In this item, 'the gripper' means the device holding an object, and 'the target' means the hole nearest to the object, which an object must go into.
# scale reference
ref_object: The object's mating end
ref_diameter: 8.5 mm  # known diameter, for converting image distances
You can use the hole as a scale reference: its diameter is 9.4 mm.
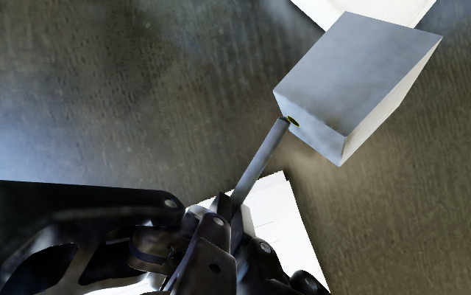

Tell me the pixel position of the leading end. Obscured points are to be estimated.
(286, 117)
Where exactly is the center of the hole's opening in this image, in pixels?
(293, 121)
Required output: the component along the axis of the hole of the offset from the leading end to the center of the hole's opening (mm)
1.0 mm
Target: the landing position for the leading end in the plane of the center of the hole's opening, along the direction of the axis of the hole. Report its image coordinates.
(287, 116)
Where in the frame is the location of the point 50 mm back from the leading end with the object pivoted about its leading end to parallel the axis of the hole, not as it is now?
(230, 178)
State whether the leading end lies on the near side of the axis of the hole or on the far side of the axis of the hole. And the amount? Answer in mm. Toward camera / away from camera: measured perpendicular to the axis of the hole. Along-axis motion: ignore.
Hard to tell from this view: somewhere between 6.0 mm to the near side and 4.0 mm to the far side. I'd look again from closer, or from another side.
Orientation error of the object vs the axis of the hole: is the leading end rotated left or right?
left
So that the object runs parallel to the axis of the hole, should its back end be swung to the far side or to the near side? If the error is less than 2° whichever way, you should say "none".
far side
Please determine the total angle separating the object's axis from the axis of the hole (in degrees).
12°
